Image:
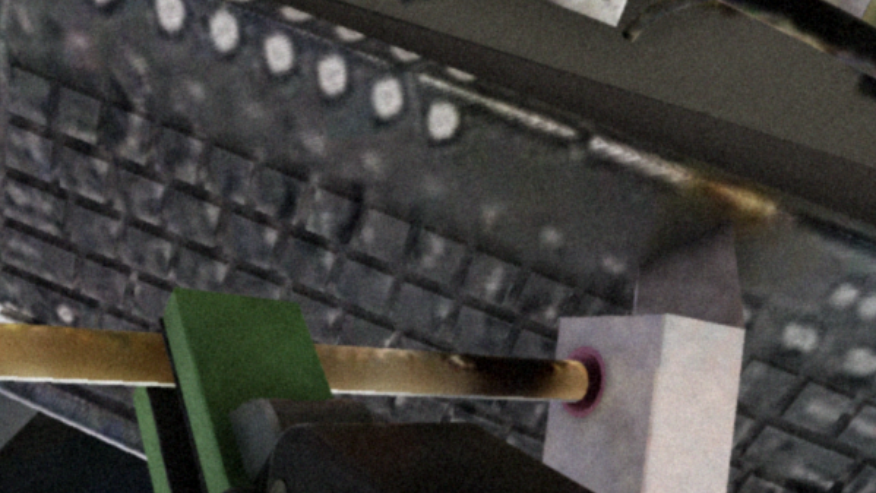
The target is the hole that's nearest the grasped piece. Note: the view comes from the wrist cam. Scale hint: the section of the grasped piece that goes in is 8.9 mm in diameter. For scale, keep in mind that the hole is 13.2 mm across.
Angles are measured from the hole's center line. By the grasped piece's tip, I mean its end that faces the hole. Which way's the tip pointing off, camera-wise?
Away from the camera.
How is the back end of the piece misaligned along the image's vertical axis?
Tilted down
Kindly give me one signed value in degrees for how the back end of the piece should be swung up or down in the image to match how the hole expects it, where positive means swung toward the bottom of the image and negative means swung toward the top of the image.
-5°
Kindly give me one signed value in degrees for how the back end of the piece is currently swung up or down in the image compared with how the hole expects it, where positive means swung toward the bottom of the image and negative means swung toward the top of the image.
+5°
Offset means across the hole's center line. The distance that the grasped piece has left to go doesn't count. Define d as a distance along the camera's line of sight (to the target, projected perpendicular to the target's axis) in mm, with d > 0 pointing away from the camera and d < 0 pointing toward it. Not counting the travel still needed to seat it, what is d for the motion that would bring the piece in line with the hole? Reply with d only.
3
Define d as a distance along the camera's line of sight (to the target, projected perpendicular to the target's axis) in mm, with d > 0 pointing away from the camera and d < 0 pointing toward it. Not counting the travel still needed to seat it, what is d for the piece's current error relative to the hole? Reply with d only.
-3
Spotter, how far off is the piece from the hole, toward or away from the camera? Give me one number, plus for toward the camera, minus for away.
+3 mm
